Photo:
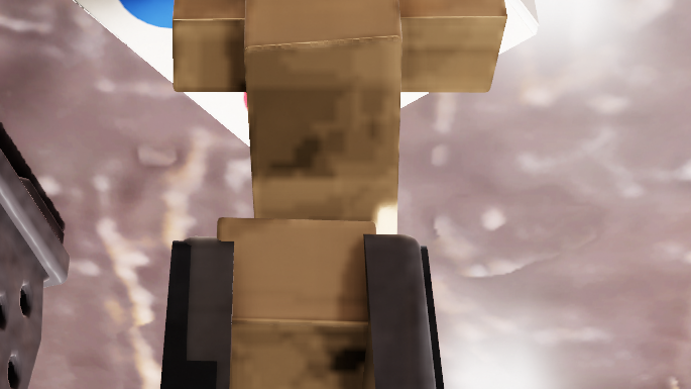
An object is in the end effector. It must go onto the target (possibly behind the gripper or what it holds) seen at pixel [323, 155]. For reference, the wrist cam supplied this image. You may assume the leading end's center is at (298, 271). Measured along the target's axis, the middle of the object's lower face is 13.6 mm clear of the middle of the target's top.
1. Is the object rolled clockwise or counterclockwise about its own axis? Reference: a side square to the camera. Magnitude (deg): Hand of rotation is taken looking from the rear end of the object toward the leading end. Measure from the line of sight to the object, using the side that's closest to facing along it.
1° counterclockwise
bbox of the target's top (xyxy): [243, 39, 402, 254]
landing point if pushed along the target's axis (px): (298, 186)
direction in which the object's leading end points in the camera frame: [0.04, -0.71, 0.71]

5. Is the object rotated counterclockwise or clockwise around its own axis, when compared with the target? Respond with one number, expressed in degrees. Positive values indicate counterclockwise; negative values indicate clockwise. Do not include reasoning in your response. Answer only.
0

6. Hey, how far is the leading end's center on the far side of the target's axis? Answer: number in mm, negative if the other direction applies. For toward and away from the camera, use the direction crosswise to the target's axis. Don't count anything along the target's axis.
+5.3
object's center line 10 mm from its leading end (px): (299, 341)

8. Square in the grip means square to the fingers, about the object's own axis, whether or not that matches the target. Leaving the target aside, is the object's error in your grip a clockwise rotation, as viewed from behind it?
No

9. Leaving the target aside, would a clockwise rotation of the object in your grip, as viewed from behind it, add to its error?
No
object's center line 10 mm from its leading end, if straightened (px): (299, 340)
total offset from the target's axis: 6.2 mm
